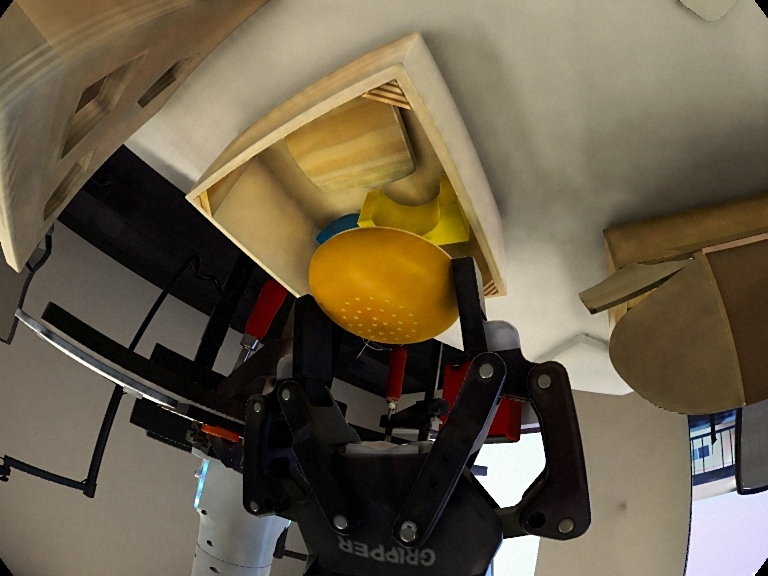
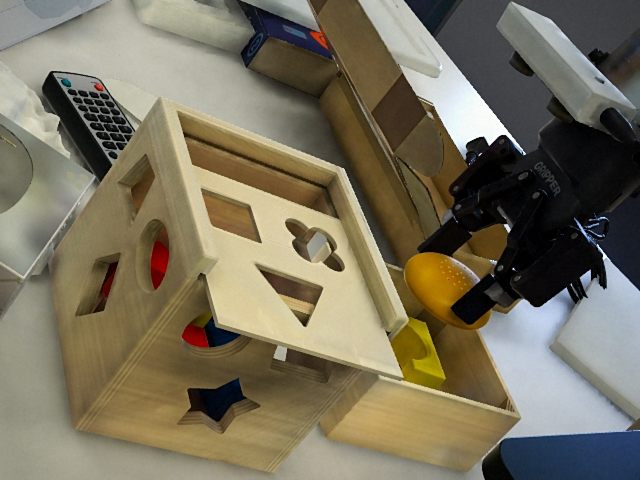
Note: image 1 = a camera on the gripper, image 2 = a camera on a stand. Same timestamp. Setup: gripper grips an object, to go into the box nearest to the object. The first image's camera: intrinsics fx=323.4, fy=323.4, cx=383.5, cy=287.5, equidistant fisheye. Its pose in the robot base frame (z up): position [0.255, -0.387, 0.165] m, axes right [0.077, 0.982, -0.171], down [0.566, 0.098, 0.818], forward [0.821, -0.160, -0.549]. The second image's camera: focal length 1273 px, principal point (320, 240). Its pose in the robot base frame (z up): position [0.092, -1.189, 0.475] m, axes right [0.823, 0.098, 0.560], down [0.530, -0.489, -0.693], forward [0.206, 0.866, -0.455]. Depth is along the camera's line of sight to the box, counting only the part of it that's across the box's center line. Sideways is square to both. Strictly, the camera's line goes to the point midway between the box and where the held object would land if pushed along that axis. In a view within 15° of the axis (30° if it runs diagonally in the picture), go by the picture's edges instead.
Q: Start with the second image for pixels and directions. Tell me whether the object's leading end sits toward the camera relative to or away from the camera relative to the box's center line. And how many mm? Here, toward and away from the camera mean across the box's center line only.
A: away, 24.4 mm
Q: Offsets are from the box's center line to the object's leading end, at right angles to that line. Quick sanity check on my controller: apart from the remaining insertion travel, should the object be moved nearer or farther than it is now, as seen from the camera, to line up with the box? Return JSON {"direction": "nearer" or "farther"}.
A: {"direction": "nearer"}
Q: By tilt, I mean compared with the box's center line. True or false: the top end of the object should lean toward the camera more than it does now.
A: False
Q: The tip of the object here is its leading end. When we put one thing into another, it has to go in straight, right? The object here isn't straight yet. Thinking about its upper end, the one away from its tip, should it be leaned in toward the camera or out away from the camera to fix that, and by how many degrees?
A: Out away from the camera, 2 degrees.
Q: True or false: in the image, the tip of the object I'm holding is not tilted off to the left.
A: True
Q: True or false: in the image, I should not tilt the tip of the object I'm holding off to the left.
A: False
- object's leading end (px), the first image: (387, 283)
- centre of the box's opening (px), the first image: (344, 243)
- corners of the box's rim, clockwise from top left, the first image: (192, 199), (395, 78), (499, 292), (325, 317)
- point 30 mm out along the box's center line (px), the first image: (328, 293)
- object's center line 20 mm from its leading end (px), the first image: (379, 319)
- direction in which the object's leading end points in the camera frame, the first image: [0.19, -0.77, 0.60]
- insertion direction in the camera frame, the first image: [0.17, -0.82, 0.55]
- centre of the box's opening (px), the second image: (423, 329)
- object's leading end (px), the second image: (444, 296)
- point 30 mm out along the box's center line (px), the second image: (448, 300)
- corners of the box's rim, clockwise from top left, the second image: (331, 247), (457, 290), (516, 412), (382, 375)
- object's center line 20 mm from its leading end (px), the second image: (459, 276)
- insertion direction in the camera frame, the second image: [-0.56, 0.69, 0.45]
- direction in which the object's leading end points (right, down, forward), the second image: [-0.50, 0.72, 0.48]
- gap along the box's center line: 18.6 mm
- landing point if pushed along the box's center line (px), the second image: (428, 313)
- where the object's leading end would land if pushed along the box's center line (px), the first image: (394, 252)
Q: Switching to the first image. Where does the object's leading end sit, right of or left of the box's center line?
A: right
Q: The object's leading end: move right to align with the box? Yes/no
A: no
